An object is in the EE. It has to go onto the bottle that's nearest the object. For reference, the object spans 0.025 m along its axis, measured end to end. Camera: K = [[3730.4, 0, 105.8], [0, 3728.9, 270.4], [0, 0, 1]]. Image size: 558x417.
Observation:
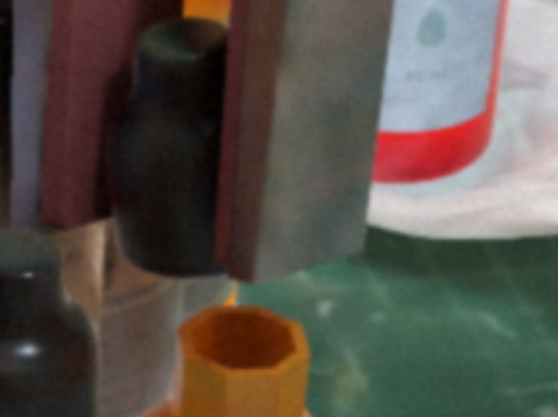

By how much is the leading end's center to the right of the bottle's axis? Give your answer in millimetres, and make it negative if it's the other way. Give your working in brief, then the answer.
Leading end at [203, 236], bottle at [242, 340]
Gap along the axis ≈ 11.2 mm
Pushed straight on, it lands at [196, 321]
Its miss has a component of 47.7 px to the left
Scale that way ≈ 8.99 px/mm
Offset = 47.7 / 8.99 = 5.3 mm
Answer: -5.3
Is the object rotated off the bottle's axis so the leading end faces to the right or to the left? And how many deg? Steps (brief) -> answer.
Leading end at [203, 236]
20 mm back along its center line: [185, 74]
If it were straight, that would be at [216, 78]
The difference has a component of 31.0 px to the left
At about 9.32 px/mm, that's 31.0 / 9.32 = 3.3 mm
Its rear end leans asin(3.3 / 20) = 9° that way, so its leading end points to the right
Answer: right, 9 degrees
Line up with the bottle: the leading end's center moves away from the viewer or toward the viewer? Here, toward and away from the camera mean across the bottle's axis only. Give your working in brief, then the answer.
Leading end at [203, 236], bottle at [242, 340]
Gap along the axis ≈ 11.2 mm
Pushed straight on, it lands at [196, 321]
Its miss has a component of 14.7 px away from the viewer
Scale that way ≈ 4.91 px/mm
Offset = 14.7 / 4.91 = 3.0 mm
Answer: toward
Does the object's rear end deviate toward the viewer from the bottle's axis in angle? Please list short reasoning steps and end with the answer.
If it were straight, the object would be seen about 58° from end-on
It's seen about 61° from end-on
Its rear end leans 61 - 58 = 3° away from the viewer, so its leading end points toward the viewer
Answer: no
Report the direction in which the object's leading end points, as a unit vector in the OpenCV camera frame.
[0.11, 0.87, 0.48]
